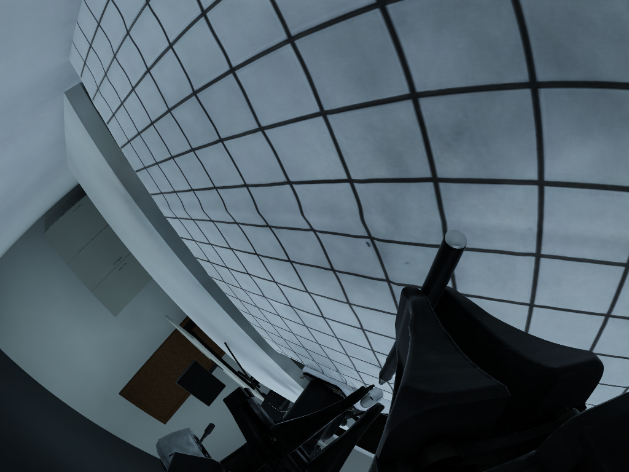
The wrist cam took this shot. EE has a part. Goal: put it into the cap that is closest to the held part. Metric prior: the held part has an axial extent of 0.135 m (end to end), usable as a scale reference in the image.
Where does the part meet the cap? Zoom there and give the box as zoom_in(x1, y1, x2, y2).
zoom_in(330, 340, 430, 440)
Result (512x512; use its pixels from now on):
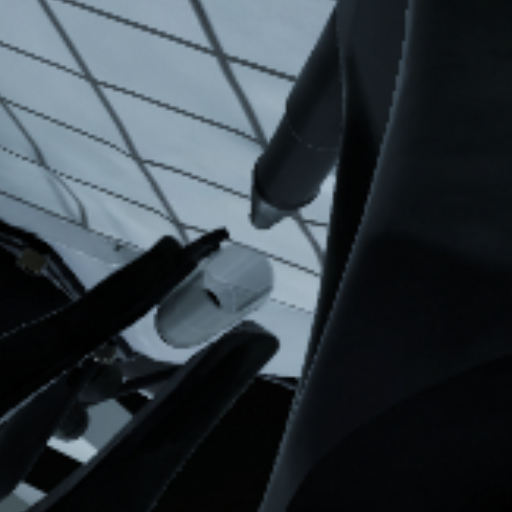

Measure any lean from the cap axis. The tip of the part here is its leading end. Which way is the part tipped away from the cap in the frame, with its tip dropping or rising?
dropping

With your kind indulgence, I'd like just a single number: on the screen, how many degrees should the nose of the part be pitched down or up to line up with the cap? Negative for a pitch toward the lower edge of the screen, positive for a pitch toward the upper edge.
+7°

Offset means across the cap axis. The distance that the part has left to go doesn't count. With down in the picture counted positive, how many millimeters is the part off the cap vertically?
-7.3 mm

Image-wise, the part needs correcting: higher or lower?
Lower

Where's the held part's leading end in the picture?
(262, 218)

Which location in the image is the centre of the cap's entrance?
(238, 279)

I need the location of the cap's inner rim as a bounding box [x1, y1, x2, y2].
[204, 246, 271, 312]

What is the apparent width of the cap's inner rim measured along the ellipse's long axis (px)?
68

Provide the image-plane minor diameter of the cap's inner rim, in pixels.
66

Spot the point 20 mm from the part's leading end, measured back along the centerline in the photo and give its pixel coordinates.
(294, 165)

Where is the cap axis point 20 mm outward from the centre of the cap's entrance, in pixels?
(271, 252)

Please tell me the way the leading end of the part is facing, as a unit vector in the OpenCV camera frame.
[-0.01, 0.71, 0.70]

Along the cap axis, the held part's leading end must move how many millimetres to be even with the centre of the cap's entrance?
Hard to tell when looking along the axis: roughly 0 to 15 mm. A side view would help.

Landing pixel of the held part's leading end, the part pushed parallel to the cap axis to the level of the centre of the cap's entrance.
(255, 224)

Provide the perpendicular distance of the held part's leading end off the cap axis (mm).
7.8
